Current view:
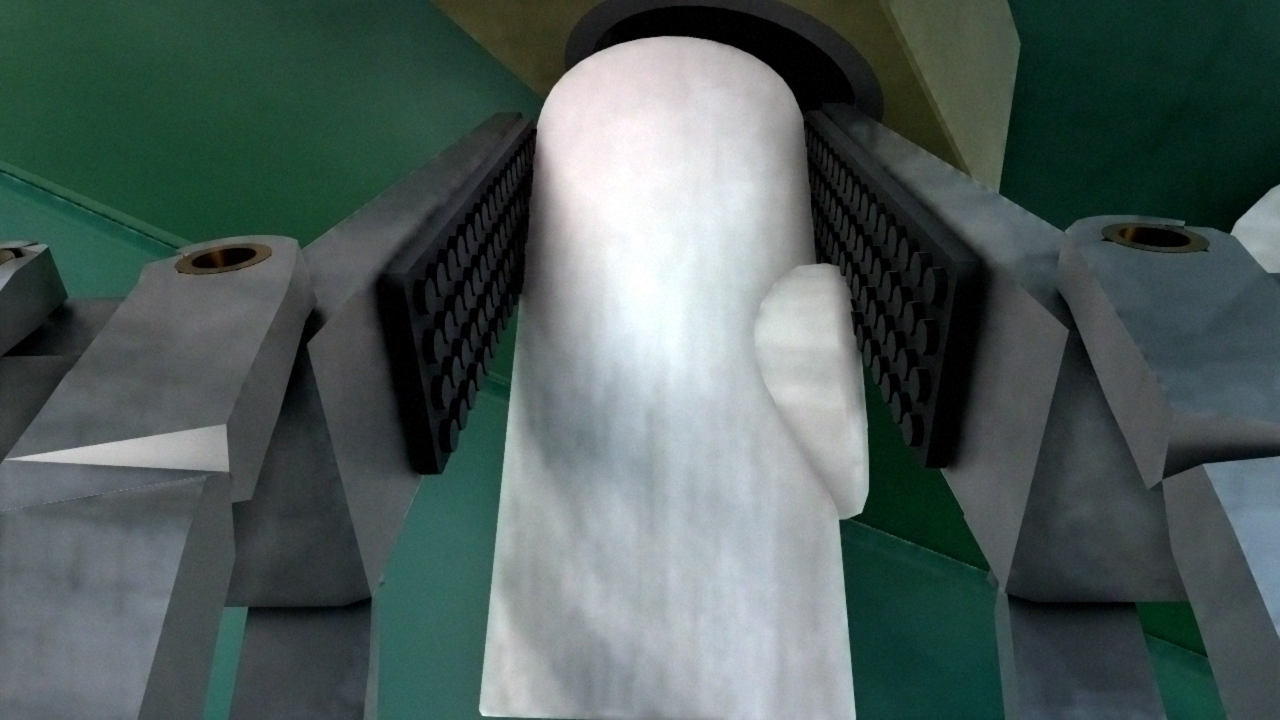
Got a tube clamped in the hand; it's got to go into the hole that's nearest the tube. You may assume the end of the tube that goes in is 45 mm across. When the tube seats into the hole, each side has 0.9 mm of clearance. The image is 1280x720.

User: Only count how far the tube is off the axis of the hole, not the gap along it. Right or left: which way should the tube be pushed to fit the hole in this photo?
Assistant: It should be pushed to the right.
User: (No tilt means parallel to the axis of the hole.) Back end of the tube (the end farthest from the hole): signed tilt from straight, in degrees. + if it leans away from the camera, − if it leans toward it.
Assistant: -12°
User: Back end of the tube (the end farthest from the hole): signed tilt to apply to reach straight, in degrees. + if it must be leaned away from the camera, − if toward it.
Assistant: 12°
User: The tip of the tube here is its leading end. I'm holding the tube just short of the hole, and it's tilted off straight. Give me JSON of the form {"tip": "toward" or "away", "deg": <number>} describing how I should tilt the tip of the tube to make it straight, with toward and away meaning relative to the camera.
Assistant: {"tip": "toward", "deg": 12}
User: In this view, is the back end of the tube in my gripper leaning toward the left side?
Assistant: No
